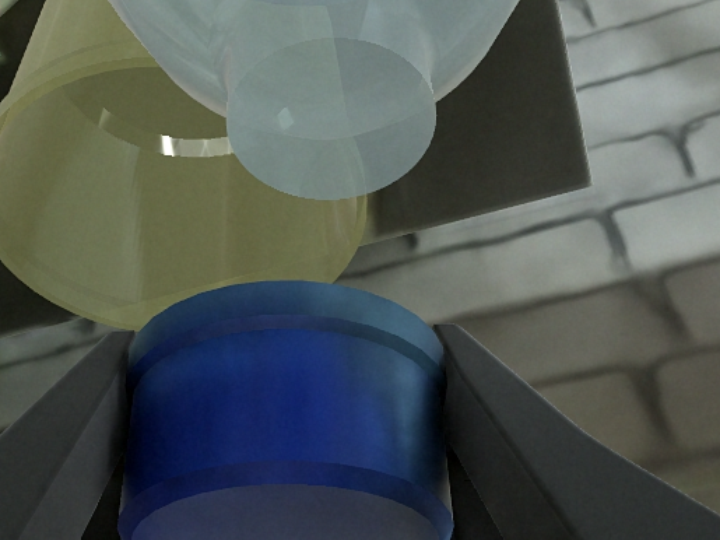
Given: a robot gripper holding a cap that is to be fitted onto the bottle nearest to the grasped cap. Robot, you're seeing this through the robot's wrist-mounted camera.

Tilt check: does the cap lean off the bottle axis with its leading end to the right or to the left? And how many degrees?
Right, 1 degree
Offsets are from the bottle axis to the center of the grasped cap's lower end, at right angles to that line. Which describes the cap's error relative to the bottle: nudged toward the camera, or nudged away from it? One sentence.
It's nudged away from the camera.
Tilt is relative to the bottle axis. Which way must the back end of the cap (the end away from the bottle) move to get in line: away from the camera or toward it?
Toward it
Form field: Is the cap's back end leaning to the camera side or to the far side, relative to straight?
The back end leans 5° to the far side.
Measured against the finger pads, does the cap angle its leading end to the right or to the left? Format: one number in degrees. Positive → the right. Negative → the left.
1
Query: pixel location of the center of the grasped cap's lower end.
[287, 372]
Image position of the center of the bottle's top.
[331, 125]
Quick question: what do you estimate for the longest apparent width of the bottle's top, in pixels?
211 px
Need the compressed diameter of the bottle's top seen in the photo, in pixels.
160 px
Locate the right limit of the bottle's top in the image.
[437, 120]
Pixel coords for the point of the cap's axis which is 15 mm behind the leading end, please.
[286, 500]
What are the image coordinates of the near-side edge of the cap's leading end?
[278, 280]
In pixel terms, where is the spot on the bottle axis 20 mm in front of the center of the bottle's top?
[339, 243]
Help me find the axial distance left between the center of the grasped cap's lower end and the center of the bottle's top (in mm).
28 mm
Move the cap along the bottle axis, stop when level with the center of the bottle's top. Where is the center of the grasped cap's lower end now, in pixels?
[284, 198]
